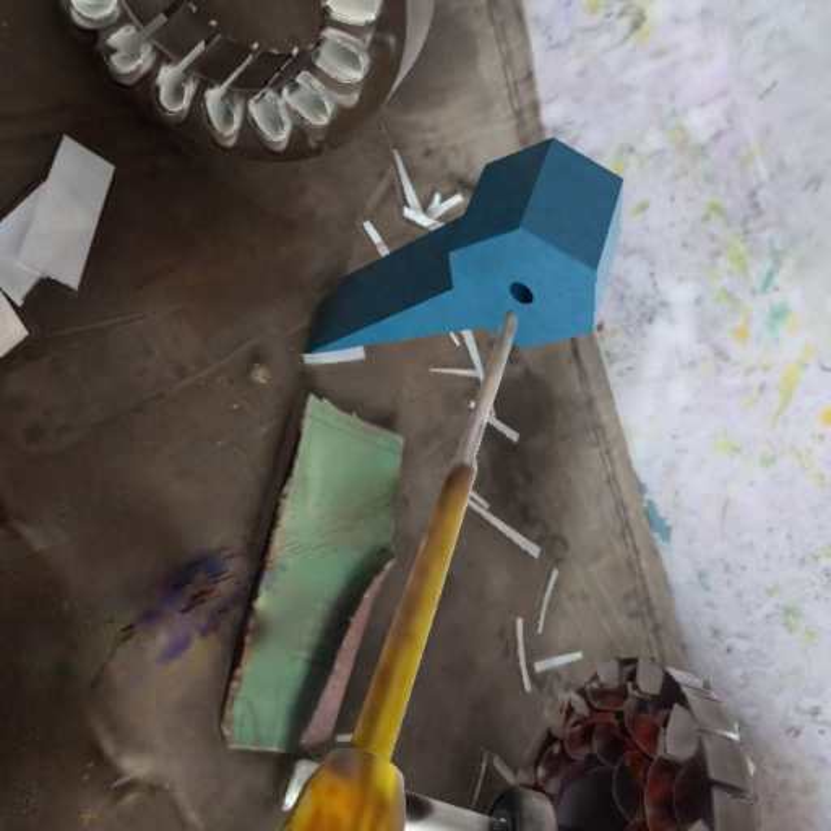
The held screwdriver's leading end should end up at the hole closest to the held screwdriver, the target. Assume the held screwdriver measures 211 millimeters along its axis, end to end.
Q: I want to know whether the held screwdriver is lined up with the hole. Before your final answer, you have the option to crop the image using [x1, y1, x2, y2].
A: [380, 210, 600, 430]
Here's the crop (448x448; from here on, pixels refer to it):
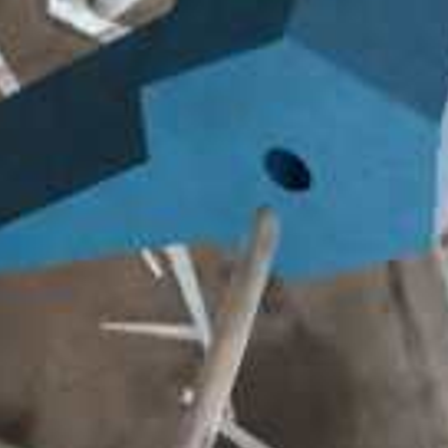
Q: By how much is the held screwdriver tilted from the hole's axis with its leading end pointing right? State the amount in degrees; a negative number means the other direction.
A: -1
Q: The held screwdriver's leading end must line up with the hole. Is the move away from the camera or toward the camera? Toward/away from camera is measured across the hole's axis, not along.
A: Away
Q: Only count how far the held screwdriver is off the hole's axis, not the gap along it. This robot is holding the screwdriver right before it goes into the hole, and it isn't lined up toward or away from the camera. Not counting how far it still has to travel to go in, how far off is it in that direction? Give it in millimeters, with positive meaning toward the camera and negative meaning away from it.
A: +7.5 mm
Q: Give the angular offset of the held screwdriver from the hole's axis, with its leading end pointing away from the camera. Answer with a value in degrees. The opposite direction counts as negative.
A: 9
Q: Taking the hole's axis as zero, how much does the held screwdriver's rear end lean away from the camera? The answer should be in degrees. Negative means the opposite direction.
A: -9
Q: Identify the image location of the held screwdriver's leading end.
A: (270, 211)
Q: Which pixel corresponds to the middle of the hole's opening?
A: (287, 170)
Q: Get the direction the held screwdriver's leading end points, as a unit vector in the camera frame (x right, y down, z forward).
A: [0.27, -0.68, 0.68]
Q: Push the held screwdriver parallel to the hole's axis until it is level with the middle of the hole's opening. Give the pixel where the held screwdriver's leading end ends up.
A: (300, 128)
